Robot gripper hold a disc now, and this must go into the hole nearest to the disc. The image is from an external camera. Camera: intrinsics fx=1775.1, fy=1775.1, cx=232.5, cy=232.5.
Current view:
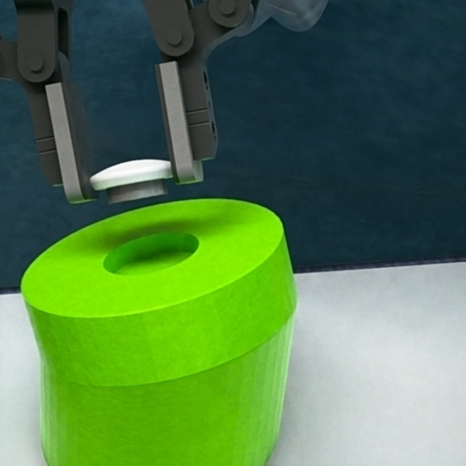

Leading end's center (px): (138, 198)
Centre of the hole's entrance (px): (151, 253)
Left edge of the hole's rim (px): (103, 265)
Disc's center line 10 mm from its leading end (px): (132, 167)
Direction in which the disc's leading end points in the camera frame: [0.17, 0.98, 0.02]
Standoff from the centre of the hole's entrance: 19.5 mm
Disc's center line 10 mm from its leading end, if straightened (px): (130, 169)
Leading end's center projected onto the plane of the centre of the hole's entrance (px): (152, 253)
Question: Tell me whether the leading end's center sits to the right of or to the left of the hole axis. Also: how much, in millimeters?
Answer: 0.3 mm right
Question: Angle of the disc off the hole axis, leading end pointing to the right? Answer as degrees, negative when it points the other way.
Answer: -4
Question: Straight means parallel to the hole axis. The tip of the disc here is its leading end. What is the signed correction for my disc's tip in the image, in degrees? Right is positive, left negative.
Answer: 4°
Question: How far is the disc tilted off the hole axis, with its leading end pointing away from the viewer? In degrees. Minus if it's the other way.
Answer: -21
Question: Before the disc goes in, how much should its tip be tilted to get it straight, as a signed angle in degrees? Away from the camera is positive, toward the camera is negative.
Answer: +21°
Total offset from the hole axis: 0.6 mm
